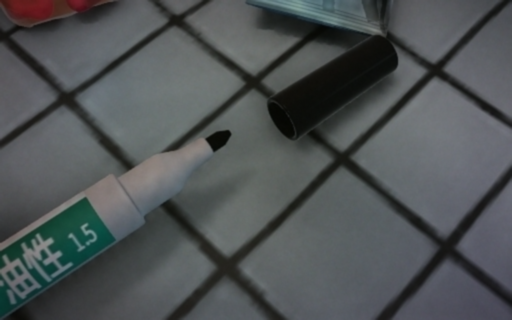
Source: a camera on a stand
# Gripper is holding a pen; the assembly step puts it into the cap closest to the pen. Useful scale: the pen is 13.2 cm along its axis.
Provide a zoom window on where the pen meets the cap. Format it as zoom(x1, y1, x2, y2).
zoom(120, 0, 330, 210)
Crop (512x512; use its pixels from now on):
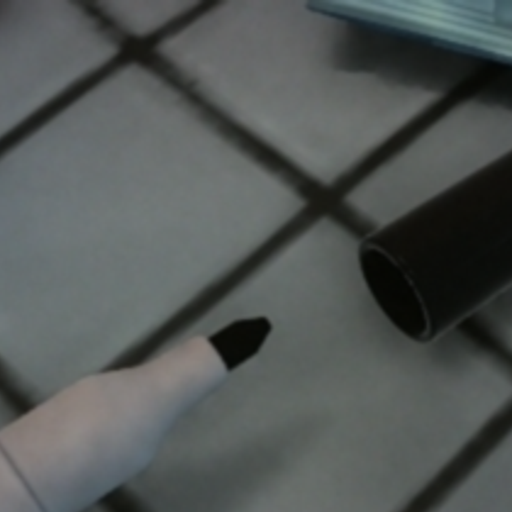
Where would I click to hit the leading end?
(267, 322)
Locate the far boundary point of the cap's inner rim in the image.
(379, 301)
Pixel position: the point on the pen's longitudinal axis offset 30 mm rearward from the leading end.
(33, 475)
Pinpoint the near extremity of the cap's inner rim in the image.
(409, 283)
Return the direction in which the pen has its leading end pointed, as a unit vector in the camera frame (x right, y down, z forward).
[0.80, -0.54, 0.25]
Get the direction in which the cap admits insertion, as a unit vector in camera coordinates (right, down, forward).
[0.80, -0.54, 0.27]
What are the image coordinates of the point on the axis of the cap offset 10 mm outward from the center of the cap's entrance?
(327, 335)
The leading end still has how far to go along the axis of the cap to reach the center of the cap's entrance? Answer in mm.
17.6 mm
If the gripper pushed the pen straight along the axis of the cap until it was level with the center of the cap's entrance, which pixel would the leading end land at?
(393, 241)
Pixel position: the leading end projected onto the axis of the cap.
(275, 370)
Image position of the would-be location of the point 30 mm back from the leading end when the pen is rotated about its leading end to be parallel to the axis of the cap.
(32, 473)
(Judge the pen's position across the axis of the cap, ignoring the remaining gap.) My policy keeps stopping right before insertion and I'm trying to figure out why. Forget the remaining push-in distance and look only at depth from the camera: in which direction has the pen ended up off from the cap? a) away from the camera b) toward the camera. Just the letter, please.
b
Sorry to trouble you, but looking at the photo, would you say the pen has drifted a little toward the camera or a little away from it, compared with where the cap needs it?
toward
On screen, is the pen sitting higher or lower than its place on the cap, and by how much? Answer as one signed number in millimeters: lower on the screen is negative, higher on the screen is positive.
+5.0 mm
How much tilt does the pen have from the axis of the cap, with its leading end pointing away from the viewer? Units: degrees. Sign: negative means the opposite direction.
-1
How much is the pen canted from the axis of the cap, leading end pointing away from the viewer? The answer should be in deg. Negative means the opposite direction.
-1
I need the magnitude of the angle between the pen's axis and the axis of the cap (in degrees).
1°
